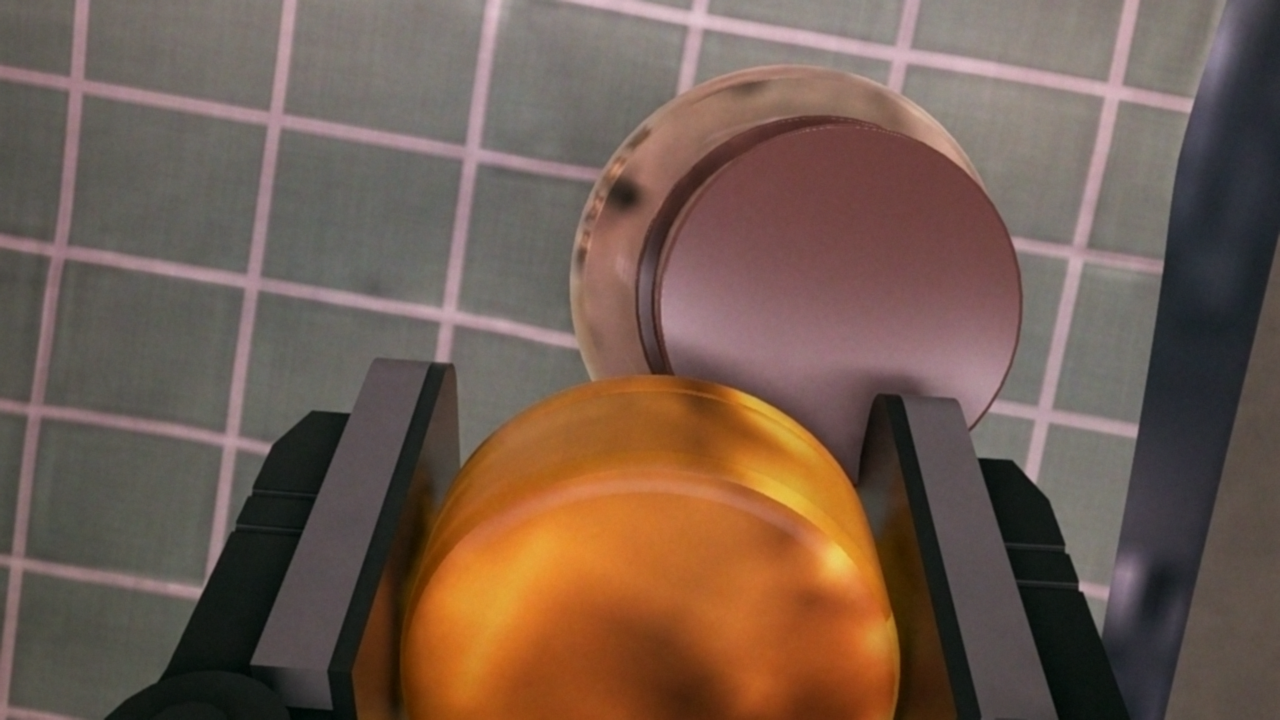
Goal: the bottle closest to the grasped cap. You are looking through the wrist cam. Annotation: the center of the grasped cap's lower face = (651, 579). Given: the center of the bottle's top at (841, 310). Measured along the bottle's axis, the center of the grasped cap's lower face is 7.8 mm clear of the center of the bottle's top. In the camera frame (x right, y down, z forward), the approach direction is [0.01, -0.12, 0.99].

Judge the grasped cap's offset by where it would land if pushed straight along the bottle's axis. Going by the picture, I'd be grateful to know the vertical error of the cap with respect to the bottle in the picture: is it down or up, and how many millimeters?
Down, 23.5 mm
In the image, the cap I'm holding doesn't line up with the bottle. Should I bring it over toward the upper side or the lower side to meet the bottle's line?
upper
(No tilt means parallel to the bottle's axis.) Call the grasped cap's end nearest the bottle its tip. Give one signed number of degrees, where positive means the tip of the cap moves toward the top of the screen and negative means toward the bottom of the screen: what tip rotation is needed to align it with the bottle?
-14
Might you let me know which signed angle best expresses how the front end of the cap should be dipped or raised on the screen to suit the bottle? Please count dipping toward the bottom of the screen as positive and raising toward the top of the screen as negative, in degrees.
+14°
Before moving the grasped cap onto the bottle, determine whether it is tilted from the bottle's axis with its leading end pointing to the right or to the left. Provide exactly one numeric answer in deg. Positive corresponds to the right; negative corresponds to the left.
1
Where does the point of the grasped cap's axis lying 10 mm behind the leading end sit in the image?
(649, 644)
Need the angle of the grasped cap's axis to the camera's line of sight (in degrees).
31°
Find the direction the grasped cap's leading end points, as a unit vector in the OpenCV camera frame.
[0.02, -0.36, 0.93]
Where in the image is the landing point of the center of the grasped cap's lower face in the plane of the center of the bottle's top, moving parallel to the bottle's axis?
(651, 554)
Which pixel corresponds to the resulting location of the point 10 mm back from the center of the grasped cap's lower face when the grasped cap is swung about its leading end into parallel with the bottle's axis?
(651, 616)
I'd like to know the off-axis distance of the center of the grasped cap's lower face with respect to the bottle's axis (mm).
29.5 mm
